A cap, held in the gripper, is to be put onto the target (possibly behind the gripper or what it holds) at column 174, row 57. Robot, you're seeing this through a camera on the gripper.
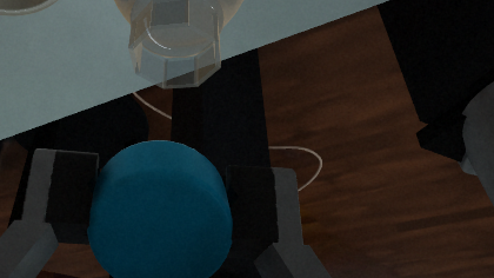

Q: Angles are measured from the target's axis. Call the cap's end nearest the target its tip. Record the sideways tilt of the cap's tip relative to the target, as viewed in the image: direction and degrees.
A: Left, 2.4°

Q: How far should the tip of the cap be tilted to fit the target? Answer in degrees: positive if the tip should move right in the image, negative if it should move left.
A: +2.4°

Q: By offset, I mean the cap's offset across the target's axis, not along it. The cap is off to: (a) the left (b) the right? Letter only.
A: a

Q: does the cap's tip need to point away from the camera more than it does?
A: no

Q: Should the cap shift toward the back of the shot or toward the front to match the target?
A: Toward the front
